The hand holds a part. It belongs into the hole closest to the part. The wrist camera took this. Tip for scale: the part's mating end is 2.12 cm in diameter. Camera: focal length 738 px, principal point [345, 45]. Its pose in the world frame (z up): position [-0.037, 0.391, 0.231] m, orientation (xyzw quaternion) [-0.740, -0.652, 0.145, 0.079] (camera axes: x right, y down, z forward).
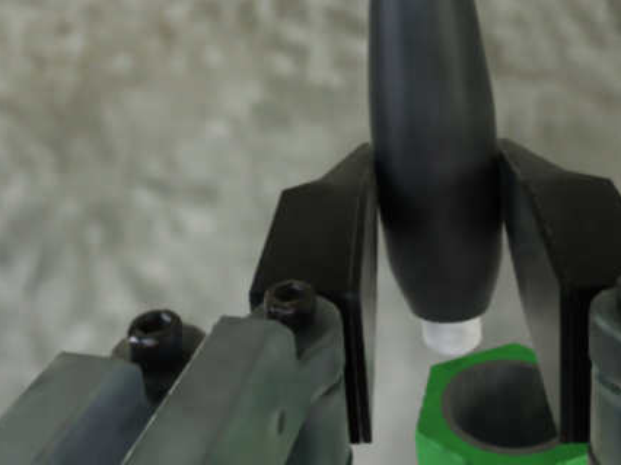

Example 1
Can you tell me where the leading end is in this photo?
[452, 340]
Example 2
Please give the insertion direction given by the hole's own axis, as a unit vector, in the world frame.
[0.86, -0.03, -0.51]
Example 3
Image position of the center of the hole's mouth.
[509, 403]
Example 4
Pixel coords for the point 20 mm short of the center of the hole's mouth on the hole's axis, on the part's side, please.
[502, 306]
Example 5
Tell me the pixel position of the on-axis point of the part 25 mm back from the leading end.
[440, 209]
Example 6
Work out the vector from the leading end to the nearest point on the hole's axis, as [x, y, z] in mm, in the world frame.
[-0.2, 9.4, -1.0]
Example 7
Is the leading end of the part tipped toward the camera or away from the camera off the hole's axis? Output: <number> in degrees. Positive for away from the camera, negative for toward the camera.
-3
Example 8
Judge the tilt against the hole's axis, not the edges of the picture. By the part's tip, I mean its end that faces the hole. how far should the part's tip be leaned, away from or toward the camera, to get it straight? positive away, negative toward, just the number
+3°
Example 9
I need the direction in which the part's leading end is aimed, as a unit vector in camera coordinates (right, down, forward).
[0.11, 0.98, 0.15]
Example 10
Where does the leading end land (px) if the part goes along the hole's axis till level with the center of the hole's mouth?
[459, 410]
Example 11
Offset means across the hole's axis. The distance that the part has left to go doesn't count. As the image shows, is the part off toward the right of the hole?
No
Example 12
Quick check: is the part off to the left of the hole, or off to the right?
It's off to the left.
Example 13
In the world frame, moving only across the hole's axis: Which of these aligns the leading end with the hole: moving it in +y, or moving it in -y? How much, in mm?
9.4 mm +y
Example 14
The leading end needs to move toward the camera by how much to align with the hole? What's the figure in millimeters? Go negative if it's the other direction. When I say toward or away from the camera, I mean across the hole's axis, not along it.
-1.7
